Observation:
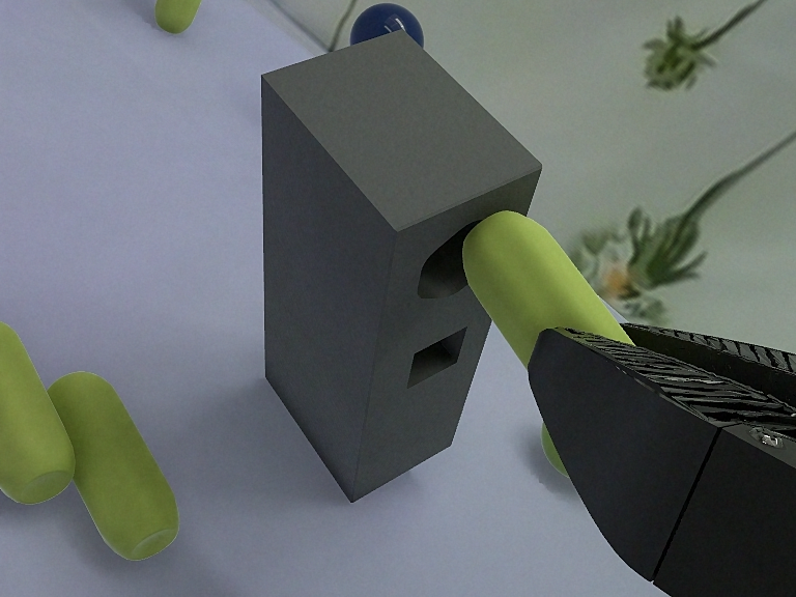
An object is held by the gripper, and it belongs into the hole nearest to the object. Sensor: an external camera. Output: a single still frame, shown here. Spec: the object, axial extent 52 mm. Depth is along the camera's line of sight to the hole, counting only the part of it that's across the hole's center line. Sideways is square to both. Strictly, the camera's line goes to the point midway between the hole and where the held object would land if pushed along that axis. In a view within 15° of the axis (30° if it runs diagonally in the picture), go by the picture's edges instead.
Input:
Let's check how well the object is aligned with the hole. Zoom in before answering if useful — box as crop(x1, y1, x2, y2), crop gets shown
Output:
crop(340, 80, 660, 400)
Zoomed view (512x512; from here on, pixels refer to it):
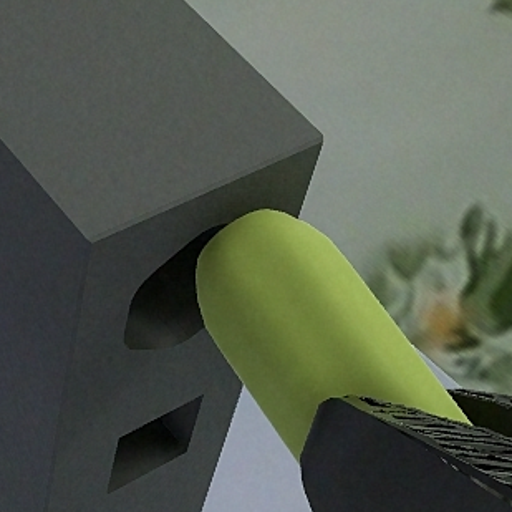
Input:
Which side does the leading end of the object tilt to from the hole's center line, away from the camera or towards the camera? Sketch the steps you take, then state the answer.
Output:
If it were straight, the object would be seen about 63° from end-on
It's seen about 67° from end-on
Its rear end leans 67 - 63 = 4° away from the camera, so its leading end points towards the camera
=> towards
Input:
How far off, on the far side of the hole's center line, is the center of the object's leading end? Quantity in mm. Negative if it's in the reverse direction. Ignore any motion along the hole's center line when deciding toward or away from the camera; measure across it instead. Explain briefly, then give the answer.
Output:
Leading end at [236, 240], hole at [195, 288]
Gap along the axis ≈ 1.0 mm
Pushed straight in, it lands at [232, 235]
Its miss has a component of 14.4 px towards the camera
Scale that way ≈ 3.18 px/mm
Offset = 14.4 / 3.18 = 4.5 mm
=> -4.5
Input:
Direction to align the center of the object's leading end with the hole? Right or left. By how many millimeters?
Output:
left, 8.8 mm
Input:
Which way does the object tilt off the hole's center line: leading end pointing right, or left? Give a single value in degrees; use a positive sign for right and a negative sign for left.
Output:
7
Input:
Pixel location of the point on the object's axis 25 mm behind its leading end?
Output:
[338, 381]
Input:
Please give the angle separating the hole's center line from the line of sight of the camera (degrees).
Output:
64°
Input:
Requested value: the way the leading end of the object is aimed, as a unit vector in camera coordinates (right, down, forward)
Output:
[-0.50, -0.77, 0.39]
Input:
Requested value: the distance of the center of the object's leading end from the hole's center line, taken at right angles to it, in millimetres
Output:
9.9 mm
